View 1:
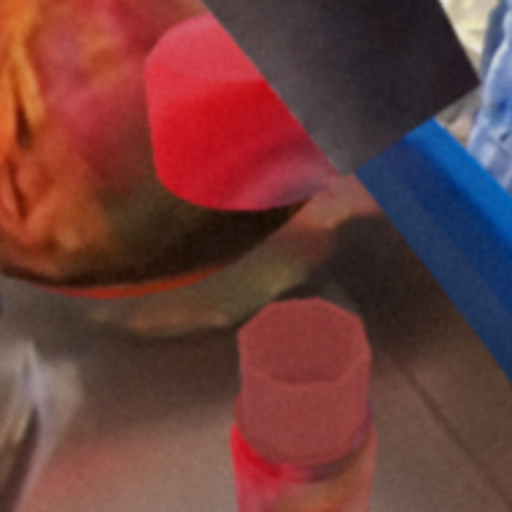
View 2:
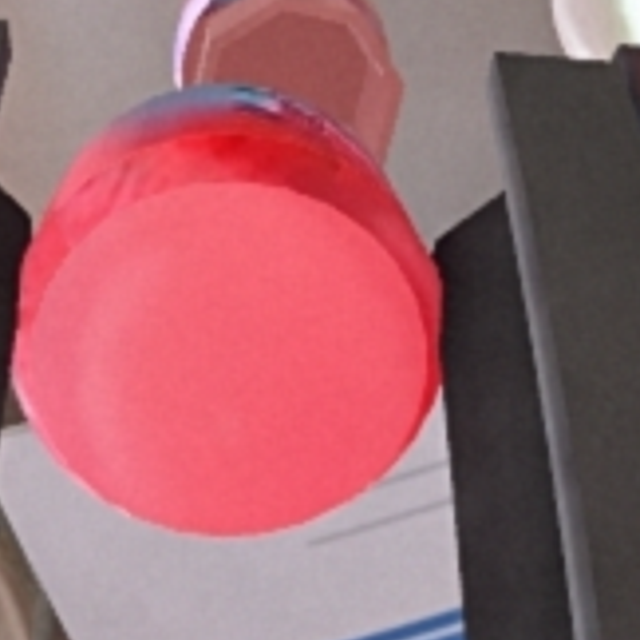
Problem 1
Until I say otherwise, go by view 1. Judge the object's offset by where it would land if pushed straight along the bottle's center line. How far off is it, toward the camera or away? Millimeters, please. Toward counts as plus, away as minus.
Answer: -6.2 mm

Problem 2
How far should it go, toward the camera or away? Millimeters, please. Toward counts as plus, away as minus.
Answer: +6.2 mm

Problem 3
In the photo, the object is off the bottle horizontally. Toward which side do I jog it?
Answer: The right side

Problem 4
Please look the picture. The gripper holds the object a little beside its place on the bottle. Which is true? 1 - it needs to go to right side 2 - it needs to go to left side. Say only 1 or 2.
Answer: 1
